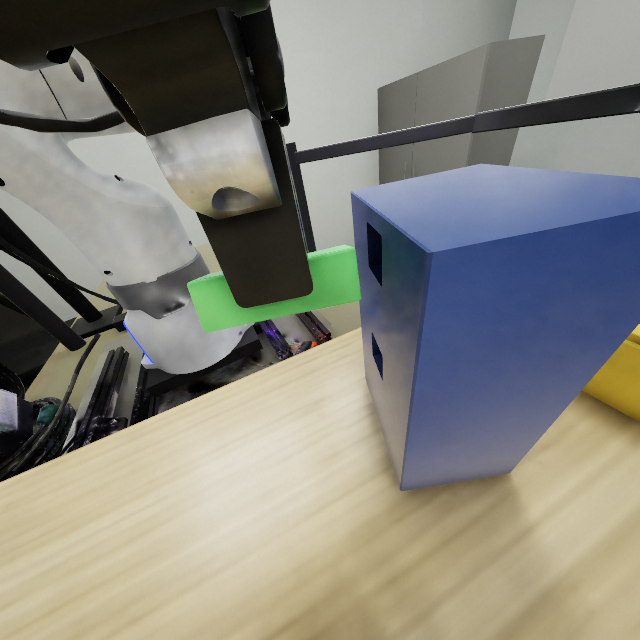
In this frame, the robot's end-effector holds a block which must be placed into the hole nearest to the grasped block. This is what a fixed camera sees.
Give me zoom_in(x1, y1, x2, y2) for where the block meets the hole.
zoom_in(150, 140, 450, 440)
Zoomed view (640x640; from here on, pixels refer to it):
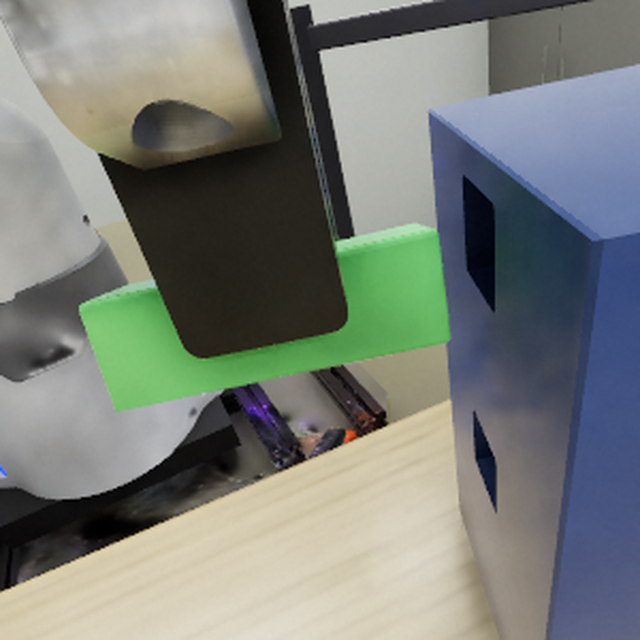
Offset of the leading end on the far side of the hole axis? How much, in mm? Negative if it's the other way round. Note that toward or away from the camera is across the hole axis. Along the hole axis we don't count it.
-4.4
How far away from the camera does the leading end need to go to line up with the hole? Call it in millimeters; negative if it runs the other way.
4.4
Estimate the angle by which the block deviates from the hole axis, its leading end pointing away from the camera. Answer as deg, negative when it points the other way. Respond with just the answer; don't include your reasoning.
0
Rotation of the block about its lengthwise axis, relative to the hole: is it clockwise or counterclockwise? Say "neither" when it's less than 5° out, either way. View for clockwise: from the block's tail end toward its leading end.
counterclockwise
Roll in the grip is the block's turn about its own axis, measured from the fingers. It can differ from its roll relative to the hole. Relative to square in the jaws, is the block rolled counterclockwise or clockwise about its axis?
counterclockwise
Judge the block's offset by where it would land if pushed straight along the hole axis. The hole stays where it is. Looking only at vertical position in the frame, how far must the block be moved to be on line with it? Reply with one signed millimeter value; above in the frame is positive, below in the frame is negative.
+4.1 mm
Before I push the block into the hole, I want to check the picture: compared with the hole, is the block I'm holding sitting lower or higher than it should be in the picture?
lower
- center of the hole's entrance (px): (478, 242)
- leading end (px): (436, 278)
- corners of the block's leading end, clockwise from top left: (419, 220), (439, 227), (454, 343), (433, 316)
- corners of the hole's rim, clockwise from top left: (461, 172), (494, 205), (495, 315), (466, 269)
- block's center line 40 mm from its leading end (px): (173, 332)
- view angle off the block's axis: 81°
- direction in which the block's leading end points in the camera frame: [0.98, -0.19, -0.03]
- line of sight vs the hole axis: 76°
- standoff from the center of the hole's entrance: 8.0 mm
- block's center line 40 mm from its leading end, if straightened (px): (173, 330)
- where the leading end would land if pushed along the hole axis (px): (489, 268)
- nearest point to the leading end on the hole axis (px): (427, 252)
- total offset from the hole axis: 6.0 mm
